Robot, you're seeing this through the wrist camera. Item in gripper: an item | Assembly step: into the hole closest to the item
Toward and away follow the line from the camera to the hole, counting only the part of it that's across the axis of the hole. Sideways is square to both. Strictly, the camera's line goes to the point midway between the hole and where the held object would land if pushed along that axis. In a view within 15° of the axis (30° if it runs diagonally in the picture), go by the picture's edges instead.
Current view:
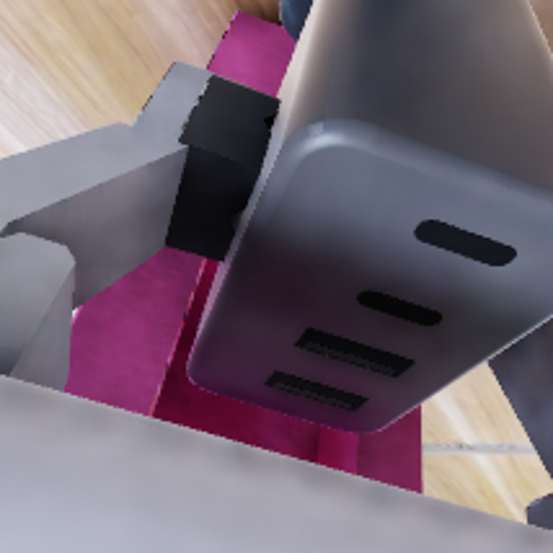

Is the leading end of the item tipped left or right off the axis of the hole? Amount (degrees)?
1.4° left
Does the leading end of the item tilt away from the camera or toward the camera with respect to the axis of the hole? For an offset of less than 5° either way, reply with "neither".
neither
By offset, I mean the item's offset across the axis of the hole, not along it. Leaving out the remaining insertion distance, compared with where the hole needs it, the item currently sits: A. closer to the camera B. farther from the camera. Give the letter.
B
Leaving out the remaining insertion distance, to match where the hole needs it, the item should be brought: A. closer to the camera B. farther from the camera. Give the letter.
A
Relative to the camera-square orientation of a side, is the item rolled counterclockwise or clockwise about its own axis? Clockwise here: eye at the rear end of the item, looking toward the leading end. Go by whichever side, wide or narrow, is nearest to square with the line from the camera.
Counterclockwise
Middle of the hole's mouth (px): [280, 316]
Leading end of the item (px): [297, 289]
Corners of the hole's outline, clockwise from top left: [226, 195], [371, 242], [355, 485], [144, 426]
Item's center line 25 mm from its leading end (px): [355, 202]
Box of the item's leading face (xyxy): [189, 180, 370, 439]
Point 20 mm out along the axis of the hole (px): [314, 258]
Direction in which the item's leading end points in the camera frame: [-0.32, 0.65, 0.69]
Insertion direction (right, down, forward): [-0.28, 0.65, 0.70]
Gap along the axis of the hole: 6.9 mm
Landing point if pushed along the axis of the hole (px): [286, 307]
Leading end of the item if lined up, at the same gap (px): [290, 298]
